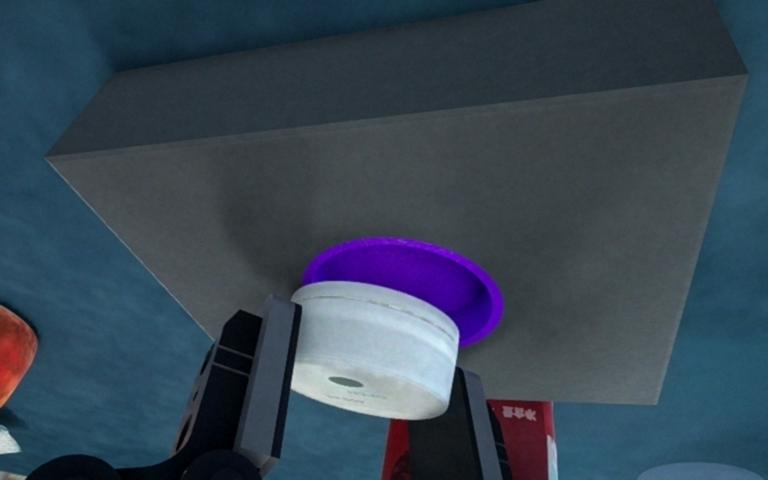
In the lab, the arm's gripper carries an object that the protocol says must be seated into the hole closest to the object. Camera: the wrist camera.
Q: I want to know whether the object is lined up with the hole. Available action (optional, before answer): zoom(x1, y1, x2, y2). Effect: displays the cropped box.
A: zoom(210, 110, 580, 480)
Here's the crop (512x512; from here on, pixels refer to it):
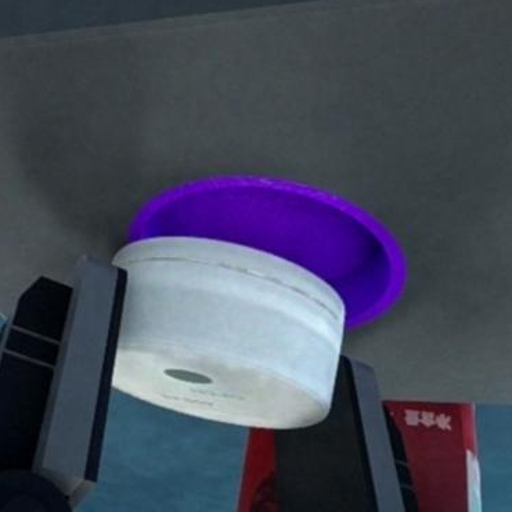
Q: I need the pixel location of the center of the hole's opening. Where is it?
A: (263, 266)
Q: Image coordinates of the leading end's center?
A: (227, 291)
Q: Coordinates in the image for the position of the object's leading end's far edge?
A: (224, 328)
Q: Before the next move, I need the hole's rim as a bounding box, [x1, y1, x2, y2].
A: [140, 186, 391, 329]
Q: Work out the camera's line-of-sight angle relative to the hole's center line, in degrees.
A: 57°
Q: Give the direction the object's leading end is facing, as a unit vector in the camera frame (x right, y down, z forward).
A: [0.21, -0.85, 0.49]
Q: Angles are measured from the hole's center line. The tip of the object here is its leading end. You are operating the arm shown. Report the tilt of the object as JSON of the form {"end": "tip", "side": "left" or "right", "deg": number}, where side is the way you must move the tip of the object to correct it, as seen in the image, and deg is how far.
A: {"end": "tip", "side": "left", "deg": 3}
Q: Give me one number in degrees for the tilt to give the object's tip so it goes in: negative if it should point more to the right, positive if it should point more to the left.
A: +3°
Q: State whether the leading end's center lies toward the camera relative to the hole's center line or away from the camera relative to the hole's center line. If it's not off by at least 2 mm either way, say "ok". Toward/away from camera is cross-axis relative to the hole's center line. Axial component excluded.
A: away
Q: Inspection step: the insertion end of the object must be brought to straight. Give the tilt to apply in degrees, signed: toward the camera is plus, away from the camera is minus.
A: -10°
